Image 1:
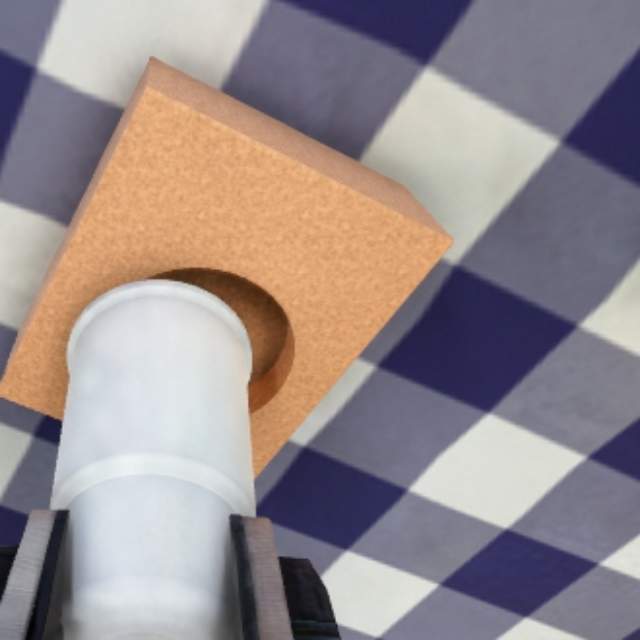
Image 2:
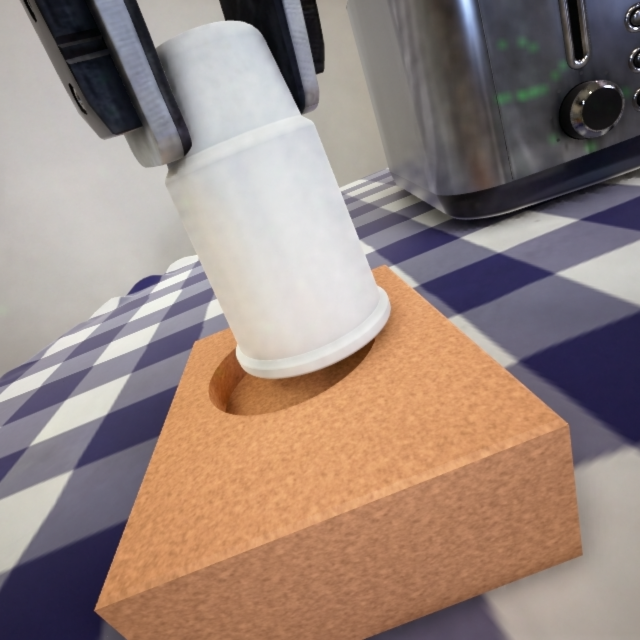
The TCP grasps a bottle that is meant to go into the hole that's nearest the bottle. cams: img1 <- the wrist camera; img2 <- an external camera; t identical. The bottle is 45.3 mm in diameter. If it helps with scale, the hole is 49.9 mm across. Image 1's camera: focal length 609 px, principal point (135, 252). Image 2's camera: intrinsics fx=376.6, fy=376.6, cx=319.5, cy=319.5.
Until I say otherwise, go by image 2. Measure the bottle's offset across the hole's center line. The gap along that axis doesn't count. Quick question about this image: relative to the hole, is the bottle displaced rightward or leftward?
It's displaced rightward.
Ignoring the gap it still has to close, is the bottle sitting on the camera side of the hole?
No
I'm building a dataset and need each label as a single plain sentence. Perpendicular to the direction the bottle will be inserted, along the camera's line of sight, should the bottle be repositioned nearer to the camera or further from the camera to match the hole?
It should be repositioned nearer to the camera.
